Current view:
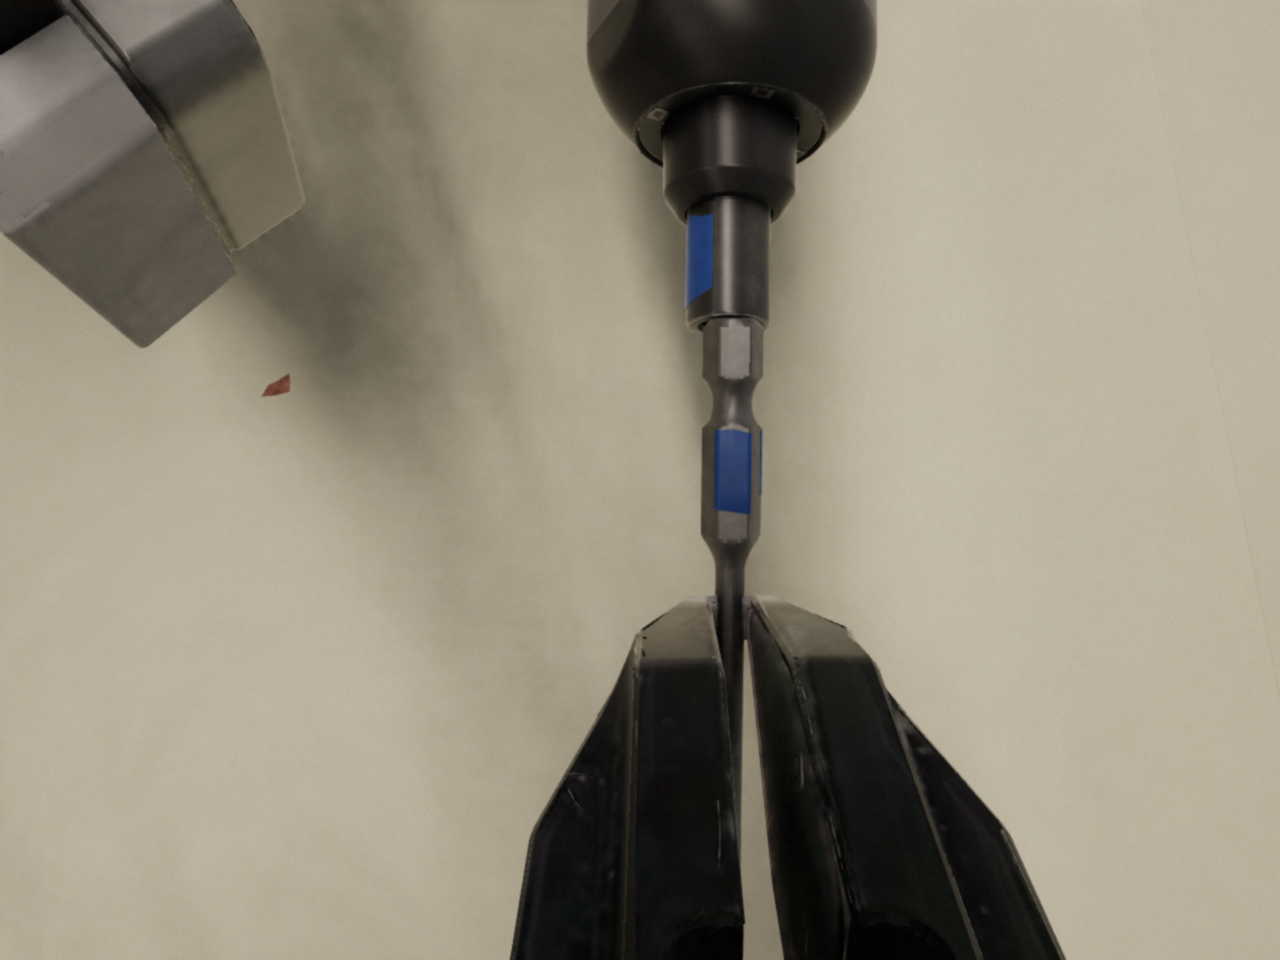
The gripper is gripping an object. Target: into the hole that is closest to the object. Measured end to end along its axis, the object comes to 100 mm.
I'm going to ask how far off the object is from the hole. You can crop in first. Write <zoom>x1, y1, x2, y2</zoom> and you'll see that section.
<zoom>620, 190, 920, 490</zoom>
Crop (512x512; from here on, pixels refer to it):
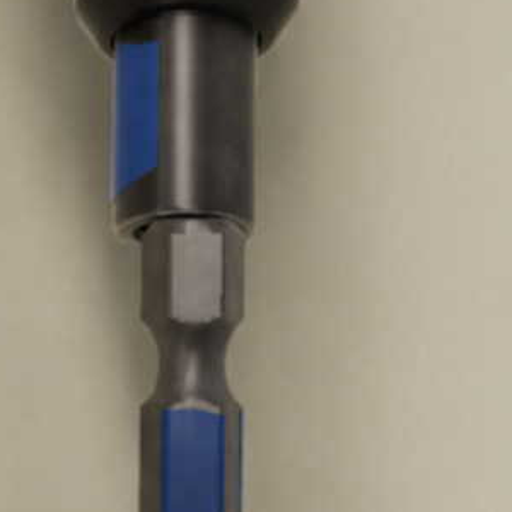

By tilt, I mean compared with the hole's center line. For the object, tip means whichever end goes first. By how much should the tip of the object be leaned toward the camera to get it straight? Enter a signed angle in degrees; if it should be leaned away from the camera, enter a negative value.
-11°

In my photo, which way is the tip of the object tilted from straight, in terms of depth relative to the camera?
Toward the camera

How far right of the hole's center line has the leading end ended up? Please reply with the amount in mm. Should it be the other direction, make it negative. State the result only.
0.6

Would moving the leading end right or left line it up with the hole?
left

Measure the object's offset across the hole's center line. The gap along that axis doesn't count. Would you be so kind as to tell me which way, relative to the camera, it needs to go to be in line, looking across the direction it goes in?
Away from the camera

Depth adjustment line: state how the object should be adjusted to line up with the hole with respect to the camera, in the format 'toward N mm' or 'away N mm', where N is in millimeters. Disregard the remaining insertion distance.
away 4.8 mm
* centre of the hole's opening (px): [184, 234]
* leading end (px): [193, 221]
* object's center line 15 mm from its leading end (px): [190, 439]
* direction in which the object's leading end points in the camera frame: [0.00, -1.00, -0.08]
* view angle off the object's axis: 84 degrees
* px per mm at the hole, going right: 14.0

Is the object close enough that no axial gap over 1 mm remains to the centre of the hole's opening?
yes
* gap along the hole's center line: 0.5 mm
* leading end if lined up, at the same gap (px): [184, 240]
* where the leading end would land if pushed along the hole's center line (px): [193, 214]
